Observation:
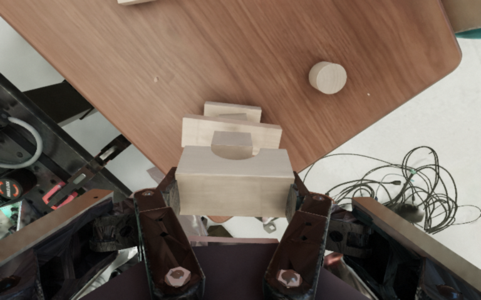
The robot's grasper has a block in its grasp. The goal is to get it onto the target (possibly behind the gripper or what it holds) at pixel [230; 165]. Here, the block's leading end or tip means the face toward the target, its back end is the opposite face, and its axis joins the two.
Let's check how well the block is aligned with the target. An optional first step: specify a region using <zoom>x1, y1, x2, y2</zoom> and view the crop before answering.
<zoom>130, 70, 310, 250</zoom>
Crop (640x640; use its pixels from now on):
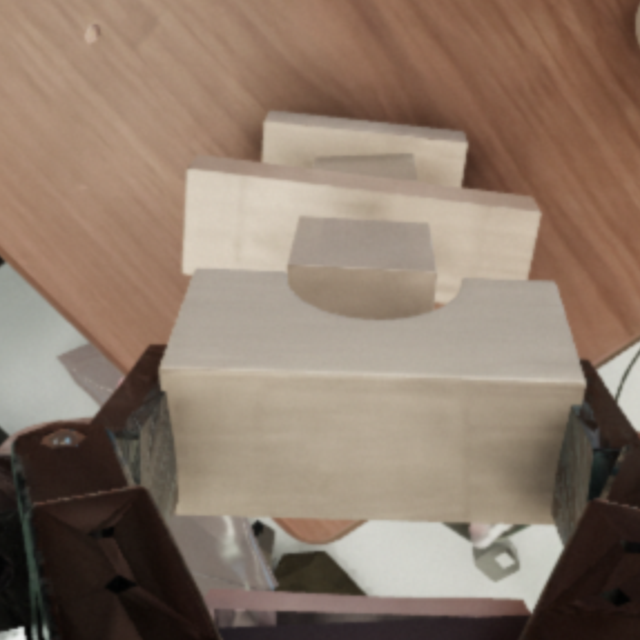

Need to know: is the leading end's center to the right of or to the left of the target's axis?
Right

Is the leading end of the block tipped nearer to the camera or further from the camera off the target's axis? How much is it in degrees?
Nearer, 8.9°

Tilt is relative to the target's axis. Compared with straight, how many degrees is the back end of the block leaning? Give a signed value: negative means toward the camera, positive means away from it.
+8.9°

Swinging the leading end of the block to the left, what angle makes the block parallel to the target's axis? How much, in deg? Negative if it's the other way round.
0.3

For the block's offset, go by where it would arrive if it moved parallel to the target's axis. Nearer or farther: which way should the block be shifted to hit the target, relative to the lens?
Farther

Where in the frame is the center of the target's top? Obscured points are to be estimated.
(358, 337)

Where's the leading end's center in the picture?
(373, 343)

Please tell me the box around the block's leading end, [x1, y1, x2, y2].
[193, 266, 556, 412]

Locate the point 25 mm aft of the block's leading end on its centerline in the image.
(370, 437)

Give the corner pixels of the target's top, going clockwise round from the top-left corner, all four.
(284, 263), (438, 270), (426, 407), (282, 401)

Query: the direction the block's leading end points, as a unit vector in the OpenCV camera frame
[0.00, -0.53, 0.85]

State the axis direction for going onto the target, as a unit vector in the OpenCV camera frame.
[-0.01, -0.39, 0.92]

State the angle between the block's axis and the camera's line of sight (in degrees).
35.4°

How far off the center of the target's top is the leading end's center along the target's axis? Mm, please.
18 mm

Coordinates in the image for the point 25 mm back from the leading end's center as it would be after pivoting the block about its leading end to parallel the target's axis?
(372, 417)

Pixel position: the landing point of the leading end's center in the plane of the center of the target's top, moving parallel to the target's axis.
(373, 301)
